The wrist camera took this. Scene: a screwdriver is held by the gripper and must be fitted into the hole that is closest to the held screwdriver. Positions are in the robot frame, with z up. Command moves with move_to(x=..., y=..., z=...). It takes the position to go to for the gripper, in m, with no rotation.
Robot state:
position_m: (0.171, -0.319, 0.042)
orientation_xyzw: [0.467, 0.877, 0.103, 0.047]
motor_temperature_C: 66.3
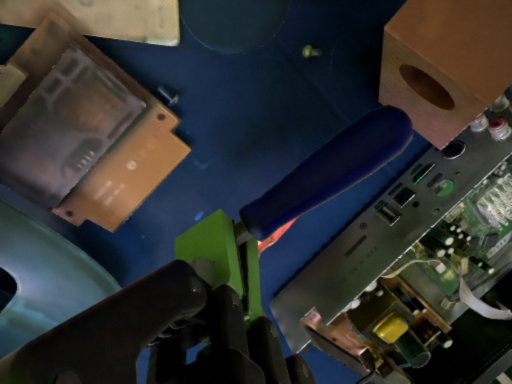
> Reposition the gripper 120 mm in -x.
move_to(x=0.051, y=-0.319, z=0.042)
